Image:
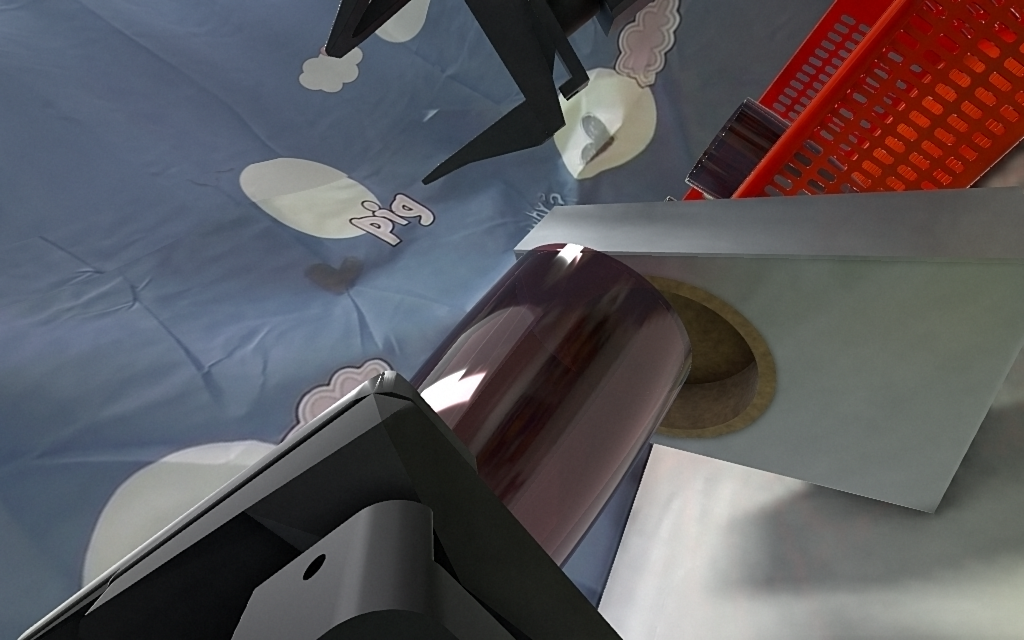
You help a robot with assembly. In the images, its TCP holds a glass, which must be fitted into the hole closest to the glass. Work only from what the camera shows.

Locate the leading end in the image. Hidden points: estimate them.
[591, 327]
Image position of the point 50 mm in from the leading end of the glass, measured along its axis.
[515, 426]
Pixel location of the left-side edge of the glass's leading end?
[511, 280]
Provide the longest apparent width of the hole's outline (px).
199 px
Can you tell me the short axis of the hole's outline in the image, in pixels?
131 px
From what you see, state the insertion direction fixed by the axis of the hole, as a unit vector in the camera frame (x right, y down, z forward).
[0.48, -0.60, 0.64]
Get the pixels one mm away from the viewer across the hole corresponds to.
1.7
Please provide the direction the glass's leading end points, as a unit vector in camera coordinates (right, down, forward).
[0.59, -0.64, 0.49]
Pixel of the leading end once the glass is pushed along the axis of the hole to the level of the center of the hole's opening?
[603, 307]
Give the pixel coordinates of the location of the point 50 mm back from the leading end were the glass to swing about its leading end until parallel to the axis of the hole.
[533, 425]
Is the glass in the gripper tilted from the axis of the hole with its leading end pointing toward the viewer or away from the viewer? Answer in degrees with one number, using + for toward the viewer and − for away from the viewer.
9
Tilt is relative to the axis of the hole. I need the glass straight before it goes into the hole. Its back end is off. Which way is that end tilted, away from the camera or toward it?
Away from the camera.
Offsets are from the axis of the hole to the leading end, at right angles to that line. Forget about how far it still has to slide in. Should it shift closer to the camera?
No
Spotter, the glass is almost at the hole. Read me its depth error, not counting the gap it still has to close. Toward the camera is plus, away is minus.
+18 mm
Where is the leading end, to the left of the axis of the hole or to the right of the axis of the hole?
left
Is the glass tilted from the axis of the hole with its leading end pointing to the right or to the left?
right
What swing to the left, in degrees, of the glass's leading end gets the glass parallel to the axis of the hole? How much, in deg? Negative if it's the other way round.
7
